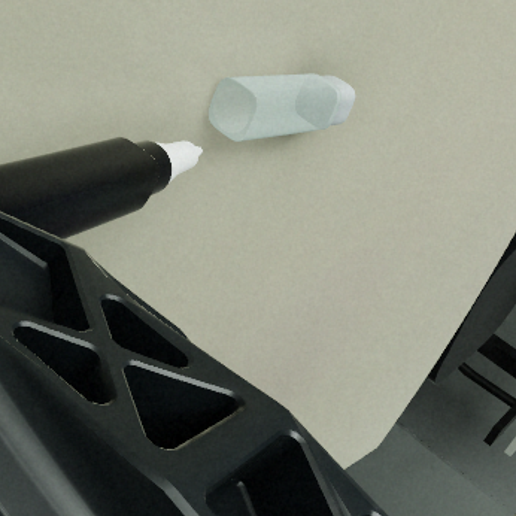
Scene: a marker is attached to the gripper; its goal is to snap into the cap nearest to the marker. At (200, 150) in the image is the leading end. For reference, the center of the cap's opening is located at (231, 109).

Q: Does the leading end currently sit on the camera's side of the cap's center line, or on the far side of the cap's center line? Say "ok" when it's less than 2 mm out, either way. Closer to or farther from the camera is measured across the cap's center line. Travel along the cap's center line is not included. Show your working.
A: Leading end at (200, 150), cap at (231, 109)
Gap along the axis ≈ 10.2 mm
Pushed straight in, it lands at (239, 144)
Its miss has a component of 4.2 px towards the camera
Scale that way ≈ 4.11 px/mm
Offset = 4.2 / 4.11 = 1.0 mm
Final answer: ok
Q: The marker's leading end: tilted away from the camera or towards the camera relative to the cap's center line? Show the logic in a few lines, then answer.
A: Leading end at (200, 150)
30 mm back along its center line: (101, 182)
If it were straight, that would be at (56, 166)
The difference has a component of 35.7 px towards the camera
At about 4.17 px/mm, that's 35.7 / 4.17 = 8.6 mm
Its tail end leans asin(8.6 / 30) = 17° that way, so its leading end points away from the camera
Final answer: Away
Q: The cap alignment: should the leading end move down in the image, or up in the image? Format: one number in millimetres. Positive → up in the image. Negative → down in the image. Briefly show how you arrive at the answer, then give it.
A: Leading end at (200, 150), cap at (231, 109)
Gap along the axis ≈ 10.2 mm
Pushed straight in, it lands at (239, 144)
Its miss has a component of 36.1 px down in the image
Scale that way ≈ 5.5 px/mm
Offset = 36.1 / 5.5 = 6.6 mm
Final answer: 6.6
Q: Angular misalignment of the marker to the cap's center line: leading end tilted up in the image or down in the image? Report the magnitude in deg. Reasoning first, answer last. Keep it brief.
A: Leading end at (200, 150)
30 mm back along its center line: (101, 182)
If it were straight, that would be at (56, 166)
The difference has a component of 17.6 px down in the image
At about 6.96 px/mm, that's 17.6 / 6.96 = 2.5 mm
Its tail end leans asin(2.5 / 30) = 5° that way, so its leading end points up in the image
Final answer: Up, 5 degrees
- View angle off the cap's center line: 42 degrees
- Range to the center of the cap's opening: 14.5 cm
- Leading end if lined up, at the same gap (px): (192, 112)
